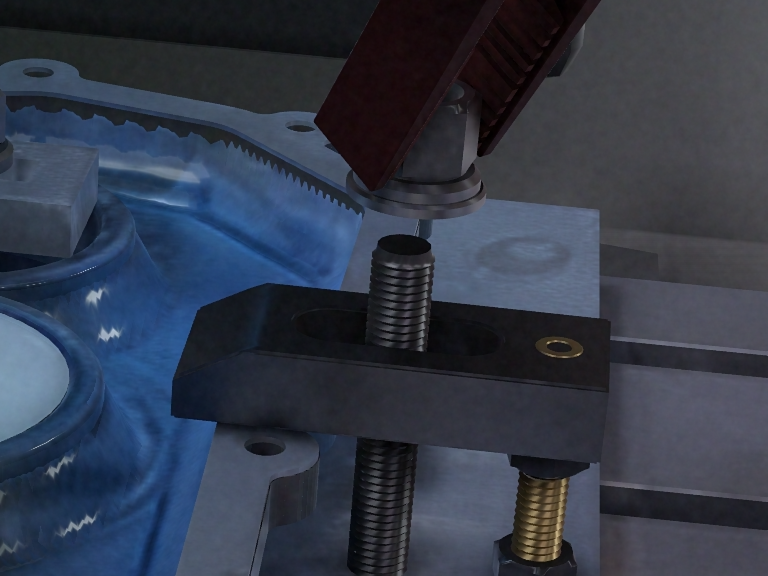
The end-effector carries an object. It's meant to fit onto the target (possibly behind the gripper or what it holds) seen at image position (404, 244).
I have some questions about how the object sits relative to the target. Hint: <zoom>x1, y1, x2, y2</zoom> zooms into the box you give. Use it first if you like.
<zoom>310, 90, 570, 350</zoom>
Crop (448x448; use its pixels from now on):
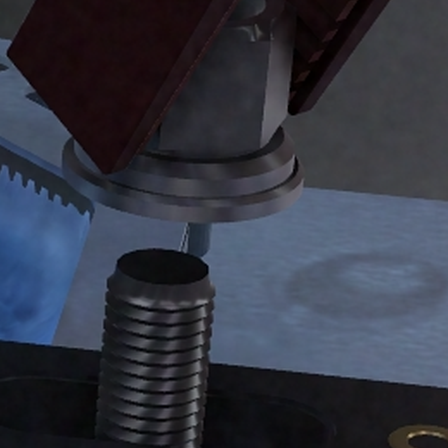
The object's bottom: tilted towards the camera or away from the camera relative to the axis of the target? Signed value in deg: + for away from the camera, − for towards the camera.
0
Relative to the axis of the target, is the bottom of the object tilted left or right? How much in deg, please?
Left, 1 degree
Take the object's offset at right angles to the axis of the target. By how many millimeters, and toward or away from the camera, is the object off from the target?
5.7 mm toward the camera.
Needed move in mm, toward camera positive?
-5.7 mm
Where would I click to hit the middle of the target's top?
[162, 266]
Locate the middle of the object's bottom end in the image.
[181, 176]
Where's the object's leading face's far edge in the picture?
[185, 133]
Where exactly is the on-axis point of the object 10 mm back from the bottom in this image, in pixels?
[188, 106]
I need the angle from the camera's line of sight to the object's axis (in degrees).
69 degrees
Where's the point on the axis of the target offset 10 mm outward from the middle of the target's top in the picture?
[168, 197]
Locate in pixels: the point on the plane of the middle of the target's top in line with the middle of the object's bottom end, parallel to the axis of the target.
[172, 284]
